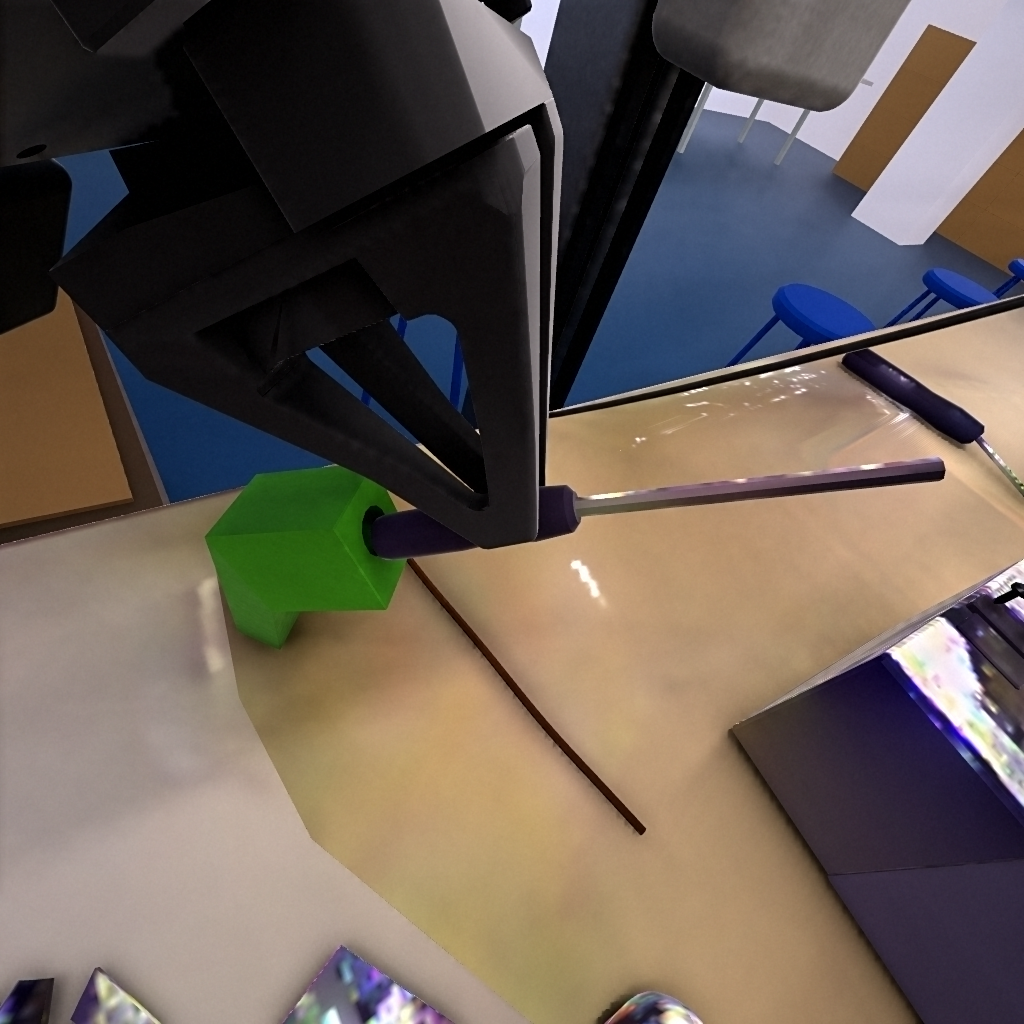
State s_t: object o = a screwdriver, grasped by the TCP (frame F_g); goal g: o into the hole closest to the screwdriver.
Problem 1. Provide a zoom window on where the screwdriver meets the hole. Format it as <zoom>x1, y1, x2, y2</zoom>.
<zoom>350, 480, 520, 650</zoom>
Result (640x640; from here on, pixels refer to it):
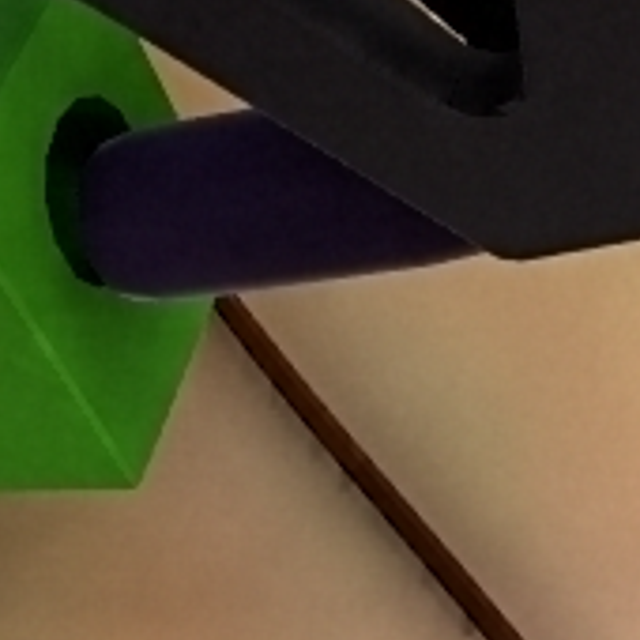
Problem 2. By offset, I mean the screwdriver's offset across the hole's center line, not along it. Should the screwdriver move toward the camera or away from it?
away
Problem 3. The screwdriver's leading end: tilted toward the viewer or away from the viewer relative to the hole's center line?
away
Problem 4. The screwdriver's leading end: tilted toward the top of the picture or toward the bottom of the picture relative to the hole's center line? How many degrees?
down, 4.0°
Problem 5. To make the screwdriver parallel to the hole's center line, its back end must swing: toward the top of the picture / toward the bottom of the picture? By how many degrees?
down, 4.0°
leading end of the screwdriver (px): [111, 220]
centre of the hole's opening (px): [98, 191]
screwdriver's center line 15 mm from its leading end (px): [292, 195]
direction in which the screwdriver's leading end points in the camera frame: [-0.94, 0.14, 0.32]
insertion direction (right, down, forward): [-0.96, 0.07, 0.27]
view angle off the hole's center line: 59.2°
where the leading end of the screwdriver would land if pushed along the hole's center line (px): [85, 222]
